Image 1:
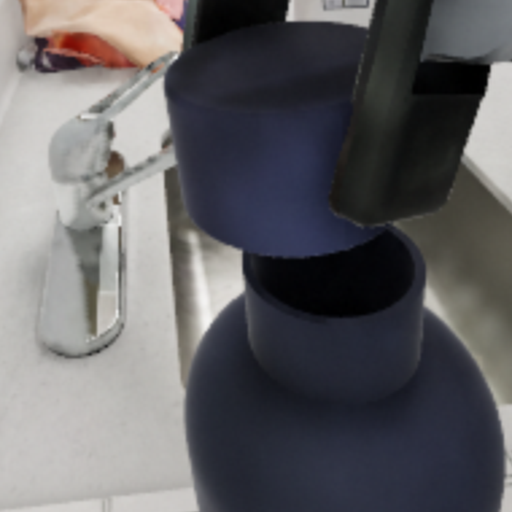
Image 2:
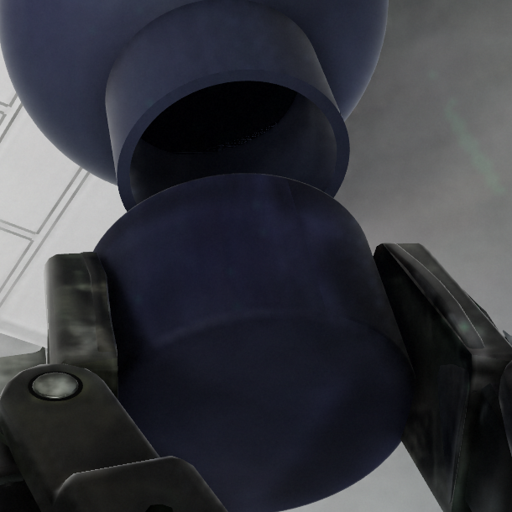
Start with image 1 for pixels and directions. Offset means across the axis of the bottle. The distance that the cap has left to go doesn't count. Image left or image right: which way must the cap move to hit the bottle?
Image right

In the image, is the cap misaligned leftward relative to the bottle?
Yes
